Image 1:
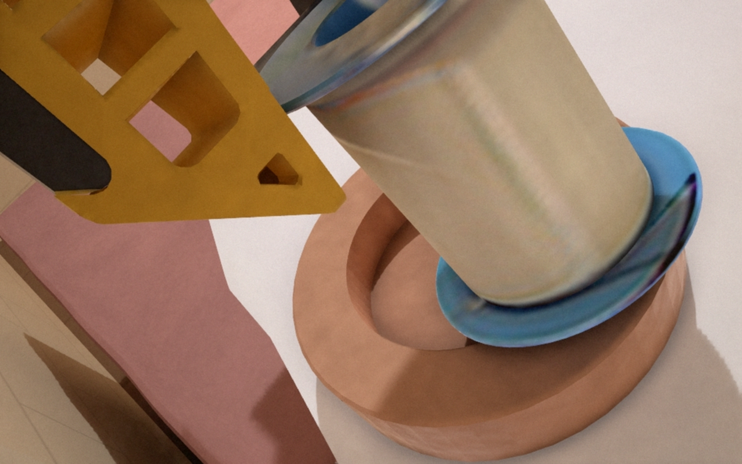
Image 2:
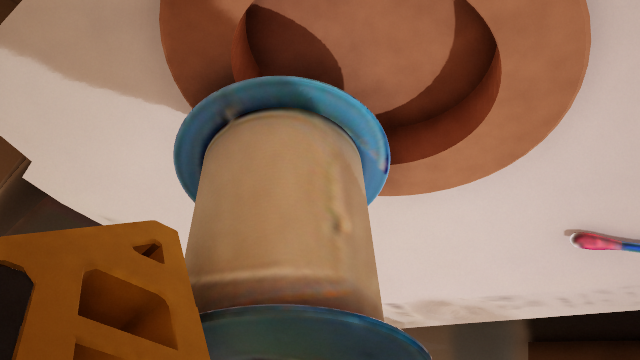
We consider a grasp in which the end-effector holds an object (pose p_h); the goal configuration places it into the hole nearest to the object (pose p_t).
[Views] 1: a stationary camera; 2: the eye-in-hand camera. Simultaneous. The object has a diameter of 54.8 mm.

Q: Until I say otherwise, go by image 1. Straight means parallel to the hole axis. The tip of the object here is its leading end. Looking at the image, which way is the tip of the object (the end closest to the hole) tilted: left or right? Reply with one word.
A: right

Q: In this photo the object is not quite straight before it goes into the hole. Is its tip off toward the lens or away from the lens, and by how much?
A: Toward the lens, 13°

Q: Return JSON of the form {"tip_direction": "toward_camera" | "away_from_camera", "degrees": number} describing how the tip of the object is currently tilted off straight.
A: {"tip_direction": "toward_camera", "degrees": 13}

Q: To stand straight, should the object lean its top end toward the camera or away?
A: toward

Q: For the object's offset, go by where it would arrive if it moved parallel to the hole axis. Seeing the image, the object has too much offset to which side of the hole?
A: The right

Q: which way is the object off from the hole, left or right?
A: right

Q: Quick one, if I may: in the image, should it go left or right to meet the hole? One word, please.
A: left

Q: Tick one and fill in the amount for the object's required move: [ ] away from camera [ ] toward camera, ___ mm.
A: Away from camera, 20.7 mm
